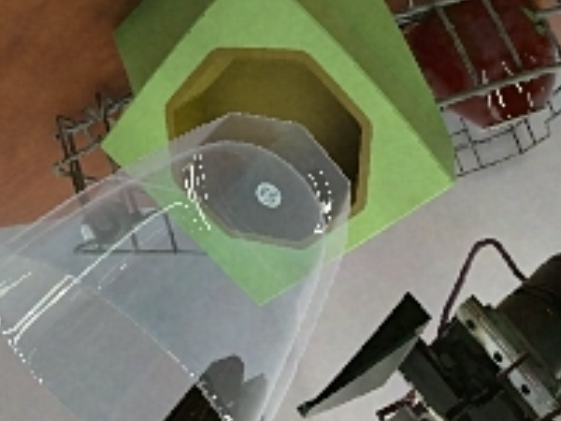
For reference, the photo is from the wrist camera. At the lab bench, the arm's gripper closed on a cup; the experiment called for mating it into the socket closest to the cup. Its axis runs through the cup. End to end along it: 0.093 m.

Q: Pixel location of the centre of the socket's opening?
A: (262, 153)

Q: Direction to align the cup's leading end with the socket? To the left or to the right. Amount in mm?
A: Left, 7.7 mm

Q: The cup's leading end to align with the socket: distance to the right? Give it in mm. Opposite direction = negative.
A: -7.7

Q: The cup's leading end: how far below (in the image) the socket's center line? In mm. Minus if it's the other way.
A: +9.3

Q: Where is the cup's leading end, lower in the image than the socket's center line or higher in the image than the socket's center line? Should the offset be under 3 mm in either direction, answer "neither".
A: Lower

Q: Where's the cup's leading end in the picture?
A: (271, 192)

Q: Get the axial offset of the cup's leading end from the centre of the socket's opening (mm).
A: 11.7 mm

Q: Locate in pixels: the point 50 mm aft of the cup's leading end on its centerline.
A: (193, 278)

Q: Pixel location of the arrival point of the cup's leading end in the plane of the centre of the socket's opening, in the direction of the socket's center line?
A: (281, 179)

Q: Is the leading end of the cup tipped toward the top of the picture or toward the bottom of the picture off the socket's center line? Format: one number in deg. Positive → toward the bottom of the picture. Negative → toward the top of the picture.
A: -7
